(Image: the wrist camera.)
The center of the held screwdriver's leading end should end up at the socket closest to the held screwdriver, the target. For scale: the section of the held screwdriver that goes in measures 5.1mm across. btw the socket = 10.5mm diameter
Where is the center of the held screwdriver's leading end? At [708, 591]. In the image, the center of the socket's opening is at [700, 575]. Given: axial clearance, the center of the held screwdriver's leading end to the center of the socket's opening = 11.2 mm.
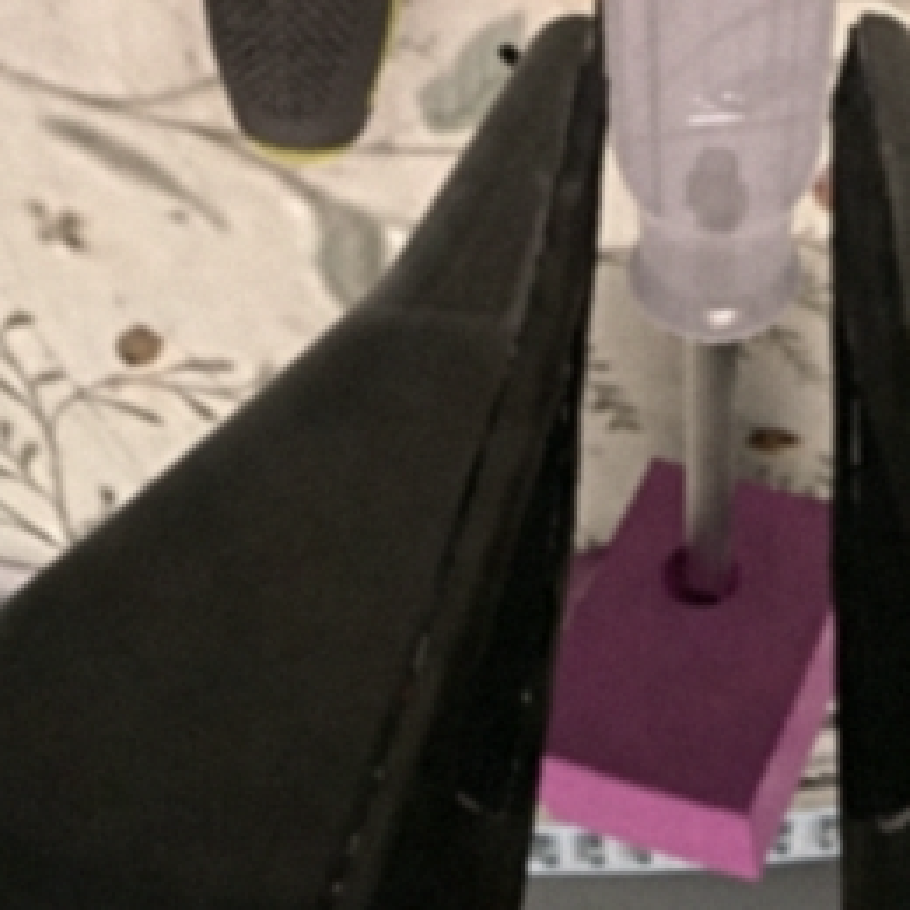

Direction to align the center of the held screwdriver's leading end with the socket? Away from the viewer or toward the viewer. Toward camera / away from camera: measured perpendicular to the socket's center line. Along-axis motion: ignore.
Away
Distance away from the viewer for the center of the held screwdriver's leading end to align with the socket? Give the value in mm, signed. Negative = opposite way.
7.4
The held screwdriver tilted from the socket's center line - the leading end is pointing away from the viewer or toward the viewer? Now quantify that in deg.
Toward, 1°
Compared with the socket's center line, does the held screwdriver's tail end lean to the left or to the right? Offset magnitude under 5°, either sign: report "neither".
neither
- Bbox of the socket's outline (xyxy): [660, 544, 741, 607]
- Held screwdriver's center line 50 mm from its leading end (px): [711, 403]
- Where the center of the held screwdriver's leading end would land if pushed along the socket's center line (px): [712, 620]
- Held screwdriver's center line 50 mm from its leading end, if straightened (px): [681, 411]
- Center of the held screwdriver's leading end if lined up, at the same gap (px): [695, 544]
